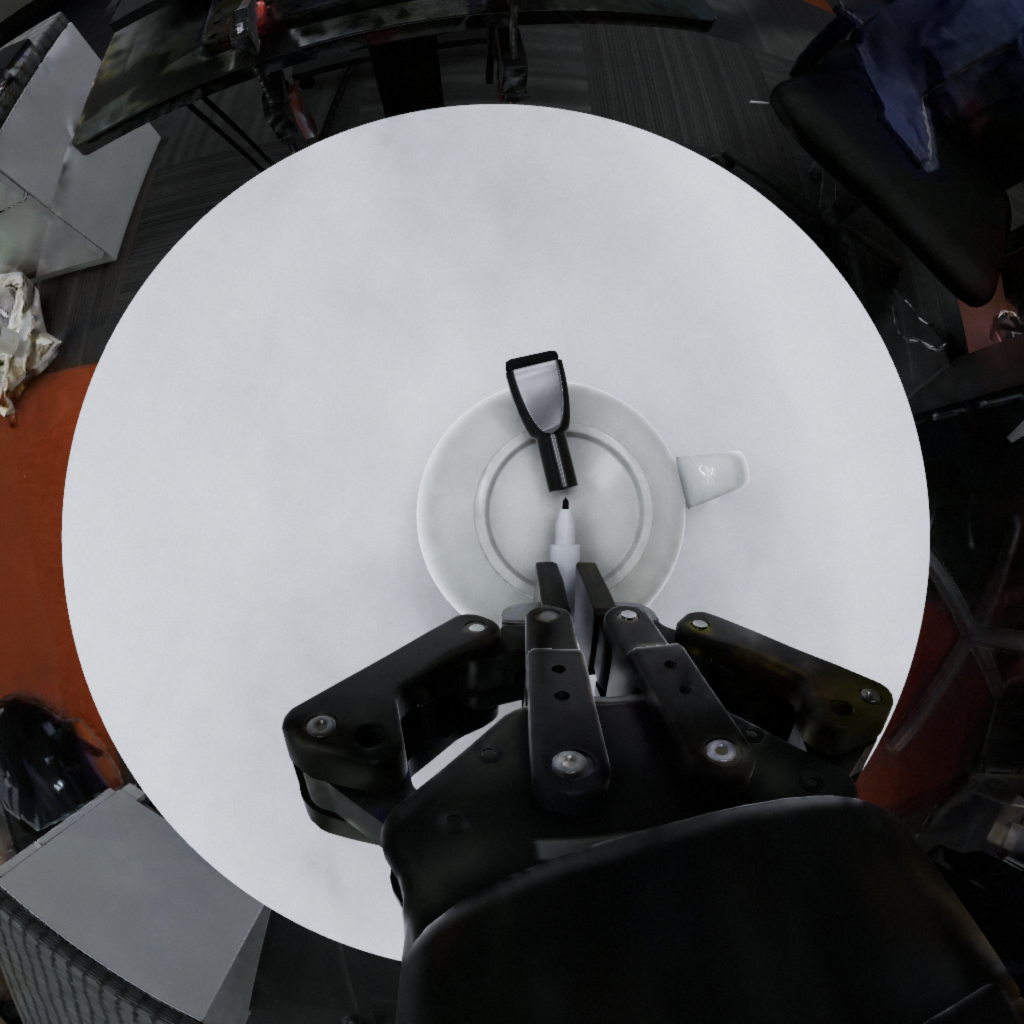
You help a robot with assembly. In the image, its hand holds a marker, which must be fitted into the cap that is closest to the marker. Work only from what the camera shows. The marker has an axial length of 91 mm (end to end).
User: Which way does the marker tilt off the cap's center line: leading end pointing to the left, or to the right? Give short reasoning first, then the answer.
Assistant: Leading end at (565, 497)
20 mm back along its center line: (564, 556)
If it were straight, that would be at (579, 554)
The difference has a component of 14.7 px to the left
At about 2.97 px/mm, that's 14.7 / 2.97 = 4.9 mm
Its tail end leans asin(4.9 / 20) = 14° that way, so its leading end points to the right
Final answer: right

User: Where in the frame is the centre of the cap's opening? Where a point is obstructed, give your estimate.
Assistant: (563, 488)

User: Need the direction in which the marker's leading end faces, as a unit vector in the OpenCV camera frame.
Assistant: [0.01, -1.00, -0.01]

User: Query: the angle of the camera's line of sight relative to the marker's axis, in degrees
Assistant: 89°

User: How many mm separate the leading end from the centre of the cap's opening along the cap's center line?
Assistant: 2.8 mm

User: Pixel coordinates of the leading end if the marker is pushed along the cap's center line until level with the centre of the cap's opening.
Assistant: (563, 488)

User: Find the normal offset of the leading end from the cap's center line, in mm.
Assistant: 0.4 mm
